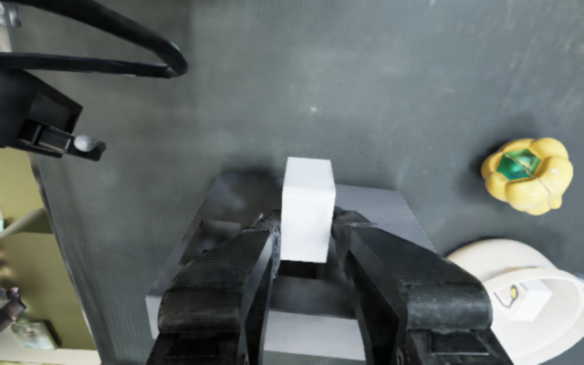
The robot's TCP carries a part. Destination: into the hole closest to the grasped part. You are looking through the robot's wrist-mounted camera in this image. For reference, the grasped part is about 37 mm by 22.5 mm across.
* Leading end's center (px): (303, 238)
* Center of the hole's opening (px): (301, 251)
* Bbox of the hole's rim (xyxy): [276, 227, 325, 280]
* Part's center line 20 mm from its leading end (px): (306, 206)
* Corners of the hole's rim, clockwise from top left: (281, 227), (321, 232), (325, 280), (276, 275)
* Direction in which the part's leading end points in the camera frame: [-0.06, 0.89, 0.45]
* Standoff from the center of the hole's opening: 8.6 mm
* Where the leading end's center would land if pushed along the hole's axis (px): (301, 251)

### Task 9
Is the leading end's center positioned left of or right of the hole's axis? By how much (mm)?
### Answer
Left, 0.1 mm

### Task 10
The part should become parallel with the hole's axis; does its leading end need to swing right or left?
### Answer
Left

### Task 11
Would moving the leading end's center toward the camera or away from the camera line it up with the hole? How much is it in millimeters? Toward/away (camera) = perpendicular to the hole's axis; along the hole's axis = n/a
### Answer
0.0 mm

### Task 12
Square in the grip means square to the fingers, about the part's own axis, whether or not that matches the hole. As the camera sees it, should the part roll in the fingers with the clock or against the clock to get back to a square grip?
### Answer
against the clock

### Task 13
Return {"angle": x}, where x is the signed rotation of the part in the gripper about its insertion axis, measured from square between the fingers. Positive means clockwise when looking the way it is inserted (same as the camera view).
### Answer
{"angle": 3}

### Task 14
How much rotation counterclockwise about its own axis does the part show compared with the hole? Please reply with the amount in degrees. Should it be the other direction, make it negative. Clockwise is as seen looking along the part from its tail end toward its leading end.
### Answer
-1
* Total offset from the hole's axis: 0.1 mm
